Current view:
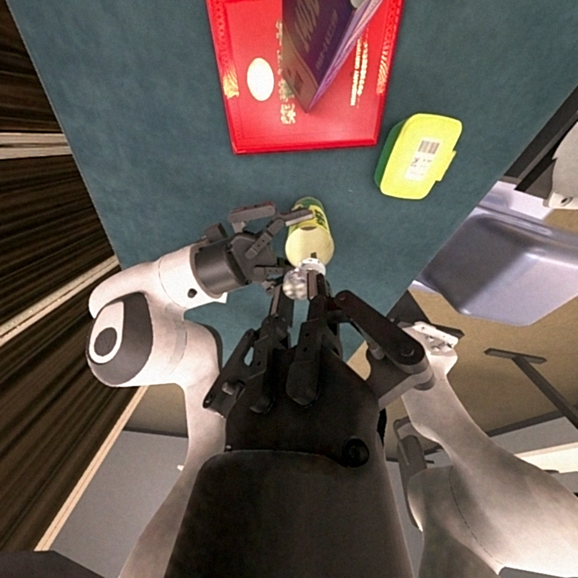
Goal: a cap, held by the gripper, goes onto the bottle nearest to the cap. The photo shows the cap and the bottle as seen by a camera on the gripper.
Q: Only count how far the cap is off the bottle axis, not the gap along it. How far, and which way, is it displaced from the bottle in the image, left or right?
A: 11.8 mm left
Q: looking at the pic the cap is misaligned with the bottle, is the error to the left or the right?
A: to the left
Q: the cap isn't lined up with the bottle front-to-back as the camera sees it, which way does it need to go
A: back, away from the camera
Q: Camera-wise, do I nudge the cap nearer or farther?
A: farther
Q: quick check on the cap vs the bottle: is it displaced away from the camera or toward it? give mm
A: toward the camera, 6.8 mm
